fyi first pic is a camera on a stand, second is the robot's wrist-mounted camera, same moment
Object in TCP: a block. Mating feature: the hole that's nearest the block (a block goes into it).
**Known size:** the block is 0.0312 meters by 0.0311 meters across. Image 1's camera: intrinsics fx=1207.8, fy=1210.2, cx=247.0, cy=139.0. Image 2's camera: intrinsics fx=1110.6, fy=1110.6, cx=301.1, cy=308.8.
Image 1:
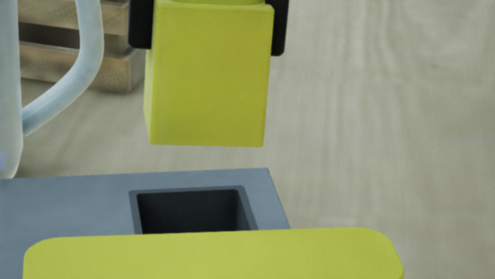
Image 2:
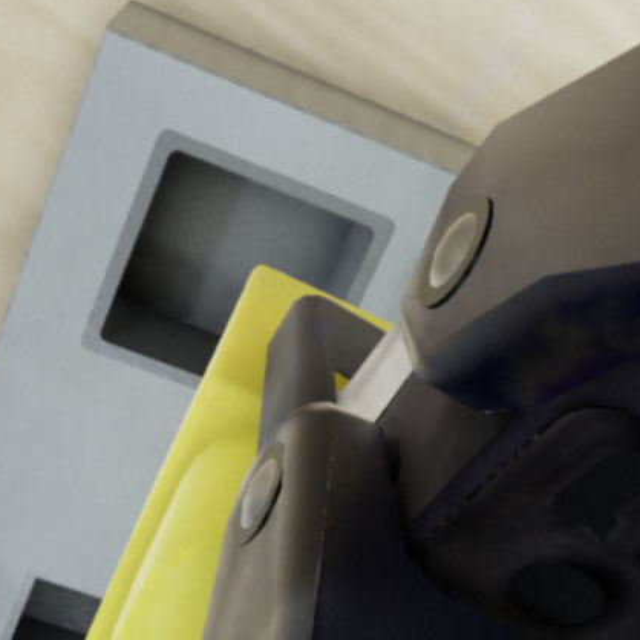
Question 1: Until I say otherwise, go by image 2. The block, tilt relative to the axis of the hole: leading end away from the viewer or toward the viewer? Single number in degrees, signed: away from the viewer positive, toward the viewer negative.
6

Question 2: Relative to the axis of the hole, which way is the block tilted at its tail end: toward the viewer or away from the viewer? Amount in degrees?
Toward, 6 deg

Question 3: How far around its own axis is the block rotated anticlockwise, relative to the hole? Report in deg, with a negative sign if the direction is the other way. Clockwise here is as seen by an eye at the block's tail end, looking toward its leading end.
-2

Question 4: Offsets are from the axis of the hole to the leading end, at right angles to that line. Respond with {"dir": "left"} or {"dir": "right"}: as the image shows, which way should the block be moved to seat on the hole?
{"dir": "left"}

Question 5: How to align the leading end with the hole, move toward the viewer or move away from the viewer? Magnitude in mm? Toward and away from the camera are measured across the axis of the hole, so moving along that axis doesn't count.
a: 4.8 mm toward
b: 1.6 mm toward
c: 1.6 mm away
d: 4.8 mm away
a

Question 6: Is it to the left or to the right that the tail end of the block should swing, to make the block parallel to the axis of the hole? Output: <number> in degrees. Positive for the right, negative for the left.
5

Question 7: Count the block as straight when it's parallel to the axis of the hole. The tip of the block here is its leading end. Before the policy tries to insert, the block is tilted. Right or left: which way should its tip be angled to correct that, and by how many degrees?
Left, 5 degrees
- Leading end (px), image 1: (201, 127)
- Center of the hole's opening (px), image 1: (193, 217)
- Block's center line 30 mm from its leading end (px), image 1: (208, 23)
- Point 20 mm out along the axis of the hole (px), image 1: (194, 158)
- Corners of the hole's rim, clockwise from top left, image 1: (136, 193), (237, 189), (254, 241), (145, 247)
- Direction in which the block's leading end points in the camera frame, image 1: [-0.08, 0.95, 0.32]
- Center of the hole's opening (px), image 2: (235, 285)
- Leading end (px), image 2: (321, 426)
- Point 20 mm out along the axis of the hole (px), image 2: (231, 338)
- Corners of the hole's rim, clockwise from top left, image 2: (171, 147), (377, 230), (293, 410), (97, 338)
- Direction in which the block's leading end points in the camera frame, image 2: [0.06, -0.28, 0.96]
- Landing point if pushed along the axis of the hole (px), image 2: (310, 313)
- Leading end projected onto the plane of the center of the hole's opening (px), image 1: (198, 237)

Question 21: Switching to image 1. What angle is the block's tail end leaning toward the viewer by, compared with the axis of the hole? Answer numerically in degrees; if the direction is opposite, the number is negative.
-8

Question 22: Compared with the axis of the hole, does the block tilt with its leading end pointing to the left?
Yes
